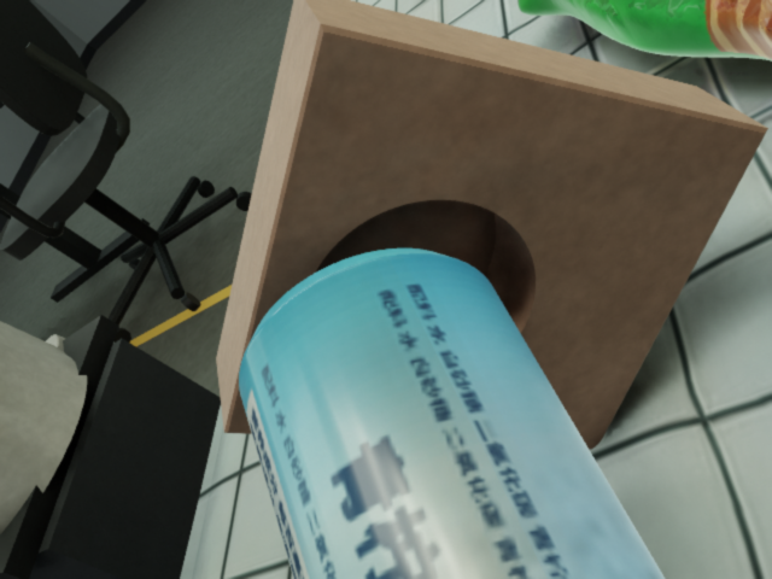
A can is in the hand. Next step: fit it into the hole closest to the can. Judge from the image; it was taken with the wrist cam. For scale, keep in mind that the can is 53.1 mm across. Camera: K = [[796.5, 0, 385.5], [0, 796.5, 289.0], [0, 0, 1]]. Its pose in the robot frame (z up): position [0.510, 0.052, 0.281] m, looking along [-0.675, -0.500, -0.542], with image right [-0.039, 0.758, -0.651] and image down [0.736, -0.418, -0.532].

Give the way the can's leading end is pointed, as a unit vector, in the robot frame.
[-0.92, -0.26, 0.28]
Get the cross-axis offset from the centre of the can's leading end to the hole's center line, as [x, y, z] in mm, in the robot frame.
[-2.6, 6.7, -17.3]
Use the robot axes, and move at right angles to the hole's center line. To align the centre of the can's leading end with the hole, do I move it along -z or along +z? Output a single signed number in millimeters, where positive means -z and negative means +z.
+17.3
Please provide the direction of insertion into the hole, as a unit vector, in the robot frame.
[-0.93, -0.36, 0.00]
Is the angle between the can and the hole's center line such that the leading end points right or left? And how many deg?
1 degree left
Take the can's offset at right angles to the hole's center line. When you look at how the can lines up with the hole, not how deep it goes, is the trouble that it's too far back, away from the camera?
No
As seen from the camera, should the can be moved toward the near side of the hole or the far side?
far
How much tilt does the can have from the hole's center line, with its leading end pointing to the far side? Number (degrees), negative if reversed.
-17
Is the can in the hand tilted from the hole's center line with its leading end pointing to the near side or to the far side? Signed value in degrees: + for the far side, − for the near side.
-17
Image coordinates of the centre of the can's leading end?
(363, 331)
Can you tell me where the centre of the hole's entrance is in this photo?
(422, 309)
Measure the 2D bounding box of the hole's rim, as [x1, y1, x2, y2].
[302, 200, 535, 401]
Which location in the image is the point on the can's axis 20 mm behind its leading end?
(399, 413)
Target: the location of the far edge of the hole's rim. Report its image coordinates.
(455, 389)
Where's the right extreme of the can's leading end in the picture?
(473, 281)
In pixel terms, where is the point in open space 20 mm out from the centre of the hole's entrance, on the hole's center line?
(449, 363)
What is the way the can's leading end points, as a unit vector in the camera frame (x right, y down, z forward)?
[-0.34, -0.72, 0.60]
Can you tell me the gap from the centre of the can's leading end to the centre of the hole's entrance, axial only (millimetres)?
15.9
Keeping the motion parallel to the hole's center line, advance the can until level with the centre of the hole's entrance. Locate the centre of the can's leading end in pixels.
(347, 289)
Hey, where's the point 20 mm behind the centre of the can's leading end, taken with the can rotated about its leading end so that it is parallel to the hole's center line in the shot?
(388, 396)
